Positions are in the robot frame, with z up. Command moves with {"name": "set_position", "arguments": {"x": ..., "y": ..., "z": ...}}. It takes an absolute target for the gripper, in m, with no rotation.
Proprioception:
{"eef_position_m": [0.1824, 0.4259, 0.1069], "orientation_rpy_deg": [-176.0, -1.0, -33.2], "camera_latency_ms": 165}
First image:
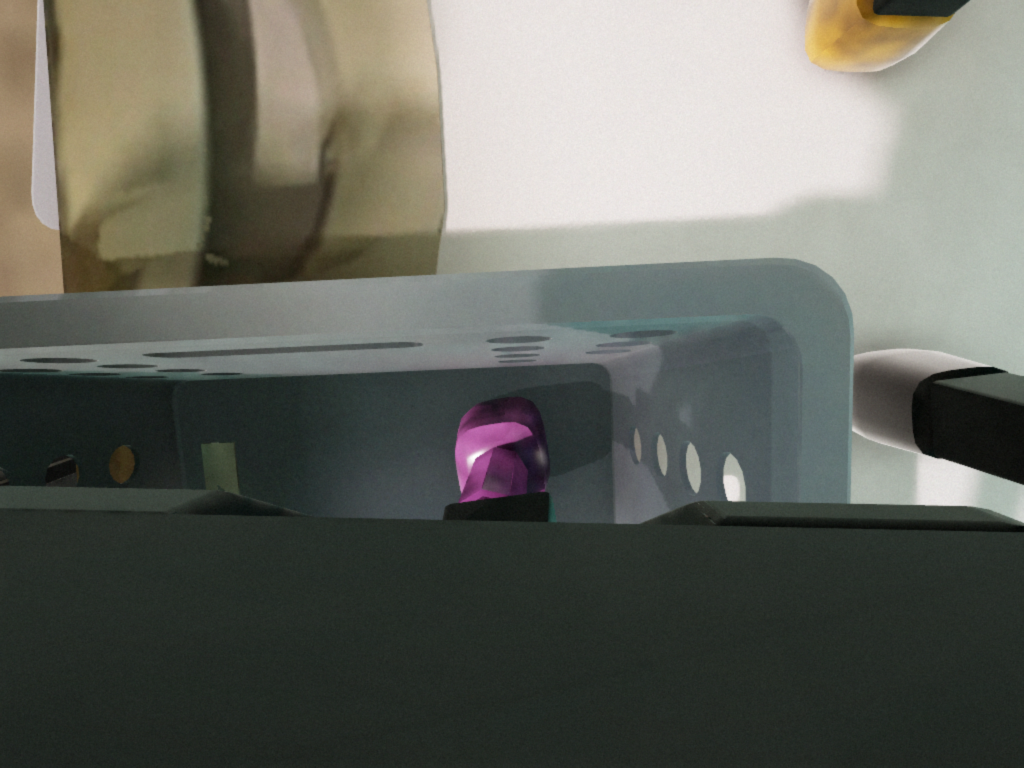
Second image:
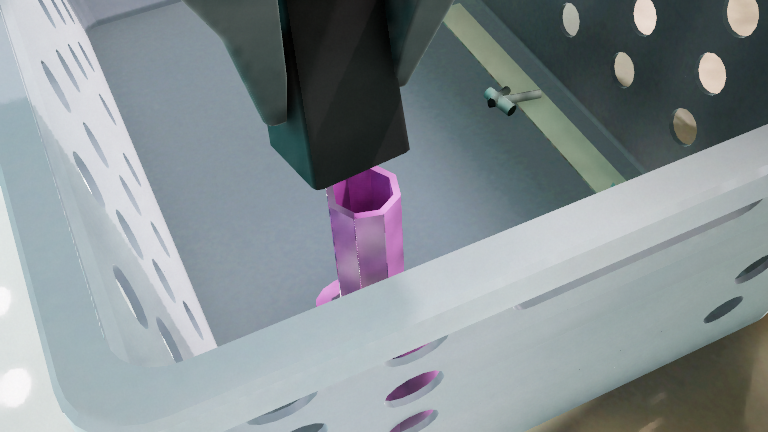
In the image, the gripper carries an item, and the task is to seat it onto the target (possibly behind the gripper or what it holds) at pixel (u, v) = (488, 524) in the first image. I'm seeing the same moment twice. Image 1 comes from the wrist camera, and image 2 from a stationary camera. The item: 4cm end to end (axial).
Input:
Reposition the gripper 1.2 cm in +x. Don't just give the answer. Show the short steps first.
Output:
Now at [0.1824, 0.4259, 0.1069]
Move by [0.0120, 0.0000, 0.0000]
x: 0.1824 + 0.0120 = 0.1944
y: 0.4259 + 0.0000 = 0.4259
z: 0.1069 + 0.0000 = 0.1069
So: {"name": "set_position", "arguments": {"x": 0.1944, "y": 0.4259, "z": 0.1069}}
